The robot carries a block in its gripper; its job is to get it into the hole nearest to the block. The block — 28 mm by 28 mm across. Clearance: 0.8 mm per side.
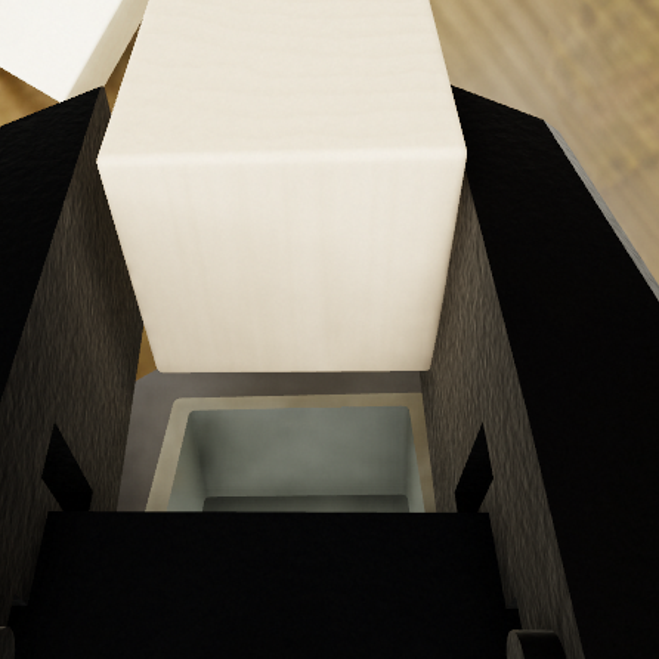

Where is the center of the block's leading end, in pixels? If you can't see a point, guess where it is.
(294, 273)

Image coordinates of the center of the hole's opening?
(294, 494)

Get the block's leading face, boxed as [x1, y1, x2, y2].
[156, 190, 432, 375]

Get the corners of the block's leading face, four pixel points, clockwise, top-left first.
(188, 195), (406, 190), (432, 373), (156, 375)

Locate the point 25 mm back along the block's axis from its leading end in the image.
(284, 86)

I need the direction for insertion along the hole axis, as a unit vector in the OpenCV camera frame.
[0.08, 0.87, 0.48]

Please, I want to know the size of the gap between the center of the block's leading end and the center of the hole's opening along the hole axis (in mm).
23.6 mm

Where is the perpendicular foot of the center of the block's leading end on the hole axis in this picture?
(279, 330)

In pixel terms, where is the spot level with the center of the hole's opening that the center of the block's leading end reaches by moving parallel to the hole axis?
(306, 427)

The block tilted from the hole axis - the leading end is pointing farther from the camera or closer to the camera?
farther

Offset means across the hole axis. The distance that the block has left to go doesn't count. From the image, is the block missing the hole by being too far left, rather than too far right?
No

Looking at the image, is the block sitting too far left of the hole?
No

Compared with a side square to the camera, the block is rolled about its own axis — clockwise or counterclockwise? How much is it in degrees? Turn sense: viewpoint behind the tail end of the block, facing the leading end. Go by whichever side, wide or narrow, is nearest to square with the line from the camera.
clockwise, 3°

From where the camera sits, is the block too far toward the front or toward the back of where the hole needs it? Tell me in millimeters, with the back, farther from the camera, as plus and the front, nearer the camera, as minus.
+11.0 mm

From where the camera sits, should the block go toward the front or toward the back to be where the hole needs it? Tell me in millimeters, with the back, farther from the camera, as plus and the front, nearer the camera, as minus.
-11.0 mm

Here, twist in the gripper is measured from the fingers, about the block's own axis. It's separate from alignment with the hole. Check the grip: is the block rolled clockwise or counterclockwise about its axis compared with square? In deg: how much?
clockwise, 1°
